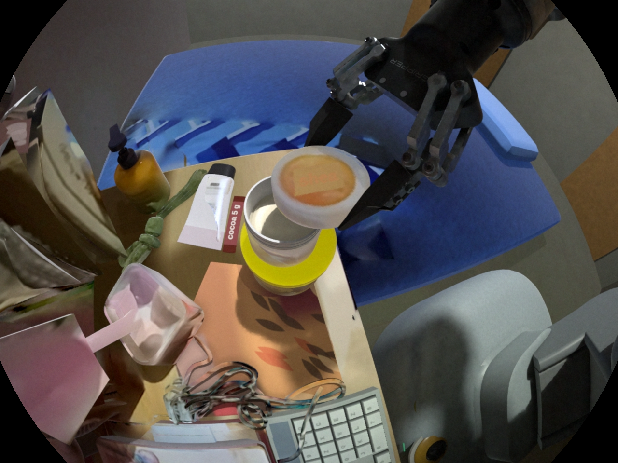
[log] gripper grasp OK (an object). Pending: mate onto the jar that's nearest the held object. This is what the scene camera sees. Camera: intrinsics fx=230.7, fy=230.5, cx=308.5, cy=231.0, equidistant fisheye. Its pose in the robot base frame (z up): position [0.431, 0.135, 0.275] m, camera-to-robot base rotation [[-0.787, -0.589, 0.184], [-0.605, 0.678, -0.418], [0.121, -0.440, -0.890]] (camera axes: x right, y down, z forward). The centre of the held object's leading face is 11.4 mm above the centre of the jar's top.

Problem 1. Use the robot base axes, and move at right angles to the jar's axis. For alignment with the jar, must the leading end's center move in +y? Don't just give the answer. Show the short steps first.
Move right ≈ -24.0 mm, along [-0.86, -0.51, 0.00]
Move away from the camera ≈ -11.1 mm, along [0.51, -0.86, 0.00]
y: -24.0 × -0.51 + -11.1 × -0.86 = 21.8 mm
Answer: yes

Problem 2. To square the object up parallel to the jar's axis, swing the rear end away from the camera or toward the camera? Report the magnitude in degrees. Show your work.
If it were straight, the object would be seen about 38° from end-on
It's seen about 43° from end-on
Its rear end leans 43 - 38 = 5° away from the camera, so its leading end points toward the camera
Answer: toward, 5°

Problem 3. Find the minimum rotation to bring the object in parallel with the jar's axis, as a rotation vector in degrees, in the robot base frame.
[-1, -8, 0]

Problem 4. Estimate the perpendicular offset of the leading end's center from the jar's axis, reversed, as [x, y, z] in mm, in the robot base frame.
[15.0, 21.8, 0.0]

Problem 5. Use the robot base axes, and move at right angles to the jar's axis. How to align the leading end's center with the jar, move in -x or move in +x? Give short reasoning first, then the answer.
Move right ≈ -24.0 mm, along [-0.86, -0.51, 0.00]
Move away from the camera ≈ -11.1 mm, along [0.51, -0.86, 0.00]
x: -24.0 × -0.86 + -11.1 × 0.51 = 15.0 mm
Answer: +x

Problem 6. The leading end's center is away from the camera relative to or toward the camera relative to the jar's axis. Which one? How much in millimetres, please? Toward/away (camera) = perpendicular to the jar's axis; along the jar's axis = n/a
away, 11.1 mm

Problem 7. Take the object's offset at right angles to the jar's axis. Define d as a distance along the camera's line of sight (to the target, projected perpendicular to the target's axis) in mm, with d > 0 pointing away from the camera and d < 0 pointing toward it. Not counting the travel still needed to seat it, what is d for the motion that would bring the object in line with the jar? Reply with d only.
-11.1

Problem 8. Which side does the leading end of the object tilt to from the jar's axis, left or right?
right

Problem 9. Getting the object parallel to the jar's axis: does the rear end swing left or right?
right

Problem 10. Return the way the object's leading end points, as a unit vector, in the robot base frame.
[-0.15, 0.01, -0.99]

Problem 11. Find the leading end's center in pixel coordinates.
(319, 189)

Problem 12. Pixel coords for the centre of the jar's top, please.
(284, 205)

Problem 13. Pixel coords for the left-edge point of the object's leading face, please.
(274, 186)

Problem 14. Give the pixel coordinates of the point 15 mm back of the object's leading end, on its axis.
(321, 175)

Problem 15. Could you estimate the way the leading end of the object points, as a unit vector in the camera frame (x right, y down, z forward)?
[-0.01, 0.53, 0.85]

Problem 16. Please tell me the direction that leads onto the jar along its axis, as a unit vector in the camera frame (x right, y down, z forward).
[-0.12, 0.44, 0.89]

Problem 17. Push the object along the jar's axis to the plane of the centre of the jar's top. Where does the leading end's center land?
(317, 198)
